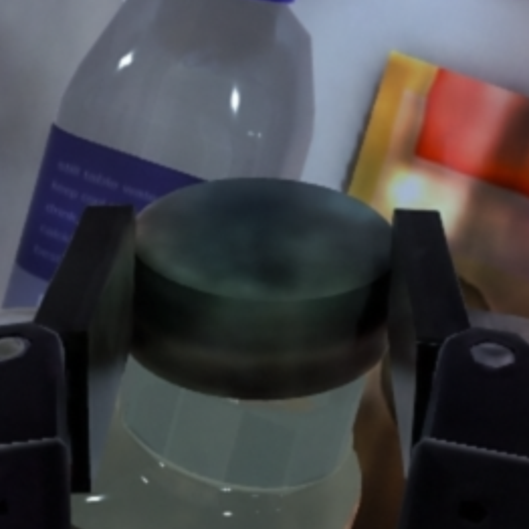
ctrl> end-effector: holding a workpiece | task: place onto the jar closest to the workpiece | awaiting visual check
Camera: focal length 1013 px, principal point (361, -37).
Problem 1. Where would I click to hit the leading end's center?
(257, 319)

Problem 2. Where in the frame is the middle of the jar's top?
(252, 349)

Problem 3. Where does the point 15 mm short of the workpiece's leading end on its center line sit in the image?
(265, 233)

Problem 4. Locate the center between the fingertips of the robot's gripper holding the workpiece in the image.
(262, 266)

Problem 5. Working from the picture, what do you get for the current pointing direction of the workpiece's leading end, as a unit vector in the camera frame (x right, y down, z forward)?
[-0.10, 0.98, 0.16]

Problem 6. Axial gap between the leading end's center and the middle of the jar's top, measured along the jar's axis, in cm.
0.6 cm

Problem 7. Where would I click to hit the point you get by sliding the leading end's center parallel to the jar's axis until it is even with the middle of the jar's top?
(247, 355)

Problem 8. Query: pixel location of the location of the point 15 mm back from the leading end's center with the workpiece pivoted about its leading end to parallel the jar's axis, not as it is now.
(281, 233)

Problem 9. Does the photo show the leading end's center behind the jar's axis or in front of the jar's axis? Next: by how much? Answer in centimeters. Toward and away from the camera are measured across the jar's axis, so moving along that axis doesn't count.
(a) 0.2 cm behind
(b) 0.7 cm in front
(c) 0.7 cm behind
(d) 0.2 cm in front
d

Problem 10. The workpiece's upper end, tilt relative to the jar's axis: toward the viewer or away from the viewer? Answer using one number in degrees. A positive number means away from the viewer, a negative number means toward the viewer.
-6

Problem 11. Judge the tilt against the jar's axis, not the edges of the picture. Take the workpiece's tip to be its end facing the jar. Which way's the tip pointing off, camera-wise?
Away from the camera.

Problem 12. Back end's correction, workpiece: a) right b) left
a
